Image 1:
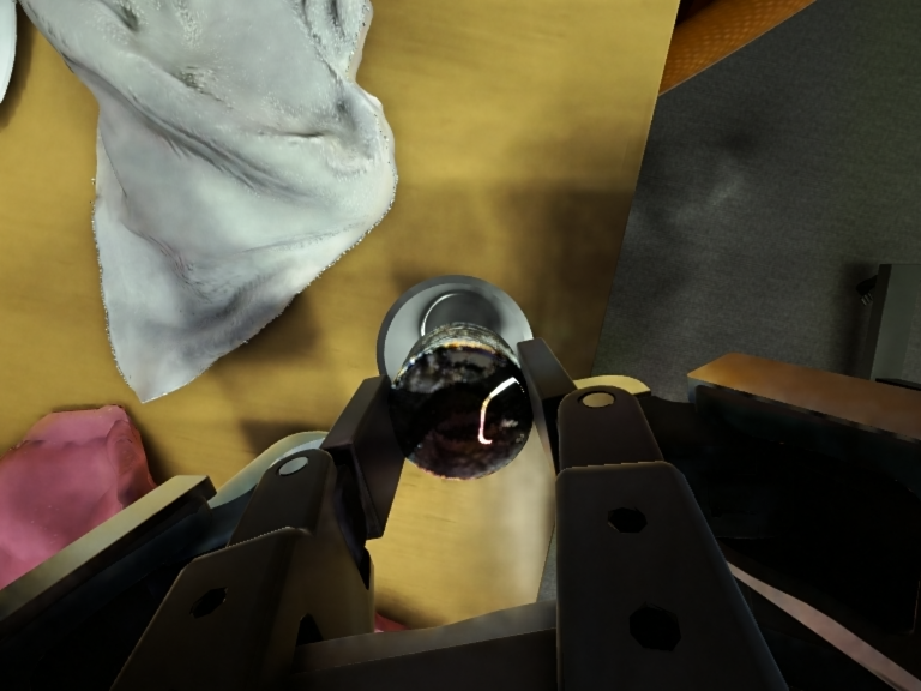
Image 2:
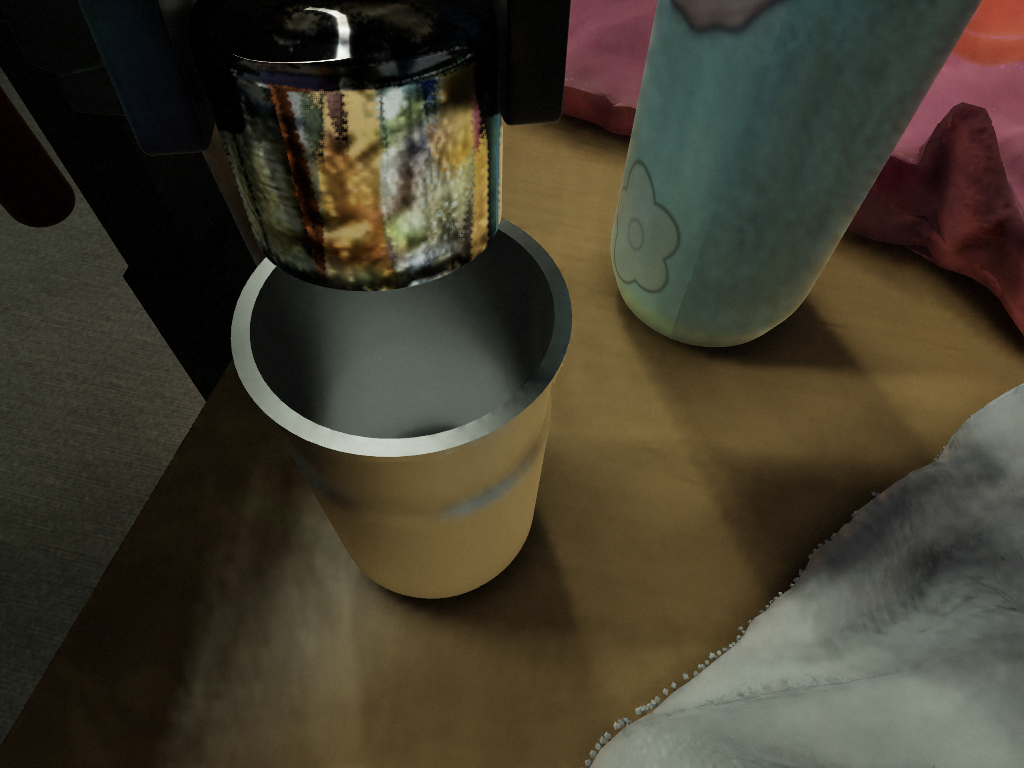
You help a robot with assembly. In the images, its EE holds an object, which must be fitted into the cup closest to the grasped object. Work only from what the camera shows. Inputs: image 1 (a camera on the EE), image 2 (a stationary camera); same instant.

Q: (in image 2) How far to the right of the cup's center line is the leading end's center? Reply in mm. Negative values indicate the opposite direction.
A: -1.1
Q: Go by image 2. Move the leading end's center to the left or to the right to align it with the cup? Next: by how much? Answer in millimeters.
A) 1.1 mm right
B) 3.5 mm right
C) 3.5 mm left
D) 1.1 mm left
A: A
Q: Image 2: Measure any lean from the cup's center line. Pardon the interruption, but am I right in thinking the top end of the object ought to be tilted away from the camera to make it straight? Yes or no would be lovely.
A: No
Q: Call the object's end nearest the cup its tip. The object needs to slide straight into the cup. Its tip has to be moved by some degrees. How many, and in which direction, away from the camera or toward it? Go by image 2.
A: 6.1 degrees, away from the camera.
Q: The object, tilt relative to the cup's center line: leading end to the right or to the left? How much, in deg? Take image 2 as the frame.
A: 0.9 deg left
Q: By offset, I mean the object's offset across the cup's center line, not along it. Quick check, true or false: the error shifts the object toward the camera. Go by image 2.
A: False
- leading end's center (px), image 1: (461, 378)
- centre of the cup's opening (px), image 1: (455, 354)
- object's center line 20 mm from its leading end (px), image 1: (461, 402)
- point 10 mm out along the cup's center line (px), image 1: (454, 359)
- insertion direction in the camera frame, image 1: [0.02, -0.15, 0.99]
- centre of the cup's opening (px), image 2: (405, 310)
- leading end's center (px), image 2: (380, 213)
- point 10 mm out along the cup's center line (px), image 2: (397, 268)
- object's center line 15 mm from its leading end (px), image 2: (364, 120)
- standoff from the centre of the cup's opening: 16.9 mm
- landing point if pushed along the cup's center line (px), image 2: (394, 289)
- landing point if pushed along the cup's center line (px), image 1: (461, 367)
